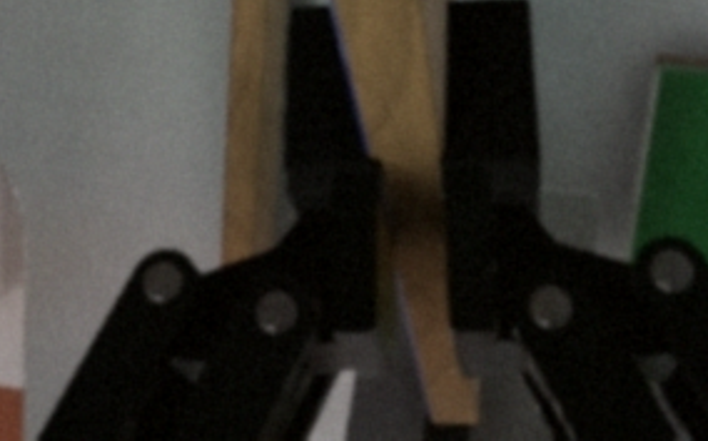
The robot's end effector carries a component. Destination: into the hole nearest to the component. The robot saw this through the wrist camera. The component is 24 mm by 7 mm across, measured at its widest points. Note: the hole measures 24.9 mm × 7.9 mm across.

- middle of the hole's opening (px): (453,367)
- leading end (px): (456,340)
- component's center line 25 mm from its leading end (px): (446,275)
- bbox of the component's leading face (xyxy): [429, 262, 480, 425]
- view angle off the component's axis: 19.1 degrees
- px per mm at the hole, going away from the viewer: 6.3
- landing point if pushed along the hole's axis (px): (453,368)
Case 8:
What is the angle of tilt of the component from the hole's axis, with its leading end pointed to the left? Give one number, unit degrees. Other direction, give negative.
-5.2
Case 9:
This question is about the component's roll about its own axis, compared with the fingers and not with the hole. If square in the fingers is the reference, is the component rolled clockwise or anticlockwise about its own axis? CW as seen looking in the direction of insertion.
clockwise
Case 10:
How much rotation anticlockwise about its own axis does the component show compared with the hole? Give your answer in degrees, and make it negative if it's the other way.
4.8
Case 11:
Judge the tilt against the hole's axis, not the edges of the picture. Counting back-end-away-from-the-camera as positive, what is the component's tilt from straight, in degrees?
-5.4 degrees
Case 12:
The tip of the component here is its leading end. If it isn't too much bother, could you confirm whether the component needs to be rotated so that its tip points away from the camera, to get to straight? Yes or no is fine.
No
